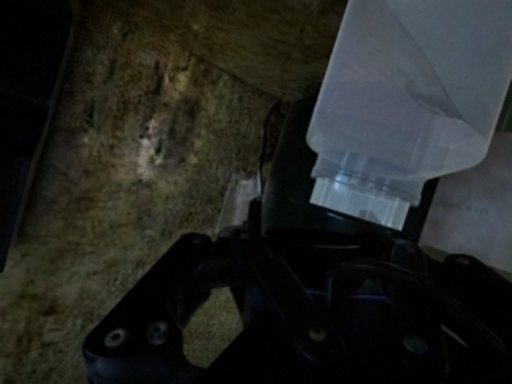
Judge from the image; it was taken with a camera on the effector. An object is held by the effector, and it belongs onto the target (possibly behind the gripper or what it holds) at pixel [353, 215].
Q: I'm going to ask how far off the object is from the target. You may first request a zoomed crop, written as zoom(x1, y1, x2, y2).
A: zoom(160, 70, 430, 340)
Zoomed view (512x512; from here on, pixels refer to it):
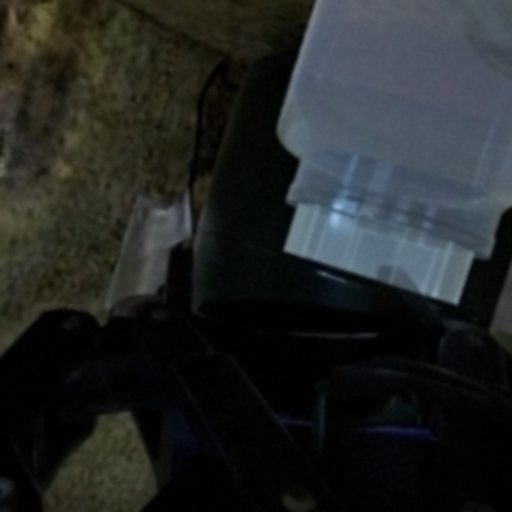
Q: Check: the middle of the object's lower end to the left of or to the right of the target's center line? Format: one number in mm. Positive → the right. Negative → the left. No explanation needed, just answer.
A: -16
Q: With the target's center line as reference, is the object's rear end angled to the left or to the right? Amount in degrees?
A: 13° right
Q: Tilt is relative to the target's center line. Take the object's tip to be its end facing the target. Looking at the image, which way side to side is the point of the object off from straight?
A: Left
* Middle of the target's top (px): (366, 276)
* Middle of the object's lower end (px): (290, 314)
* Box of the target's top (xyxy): [284, 251, 456, 304]
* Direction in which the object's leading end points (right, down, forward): [0.06, -1.00, -0.02]
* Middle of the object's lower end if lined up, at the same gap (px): (349, 329)
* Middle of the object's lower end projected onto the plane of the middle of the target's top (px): (308, 258)
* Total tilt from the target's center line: 14°
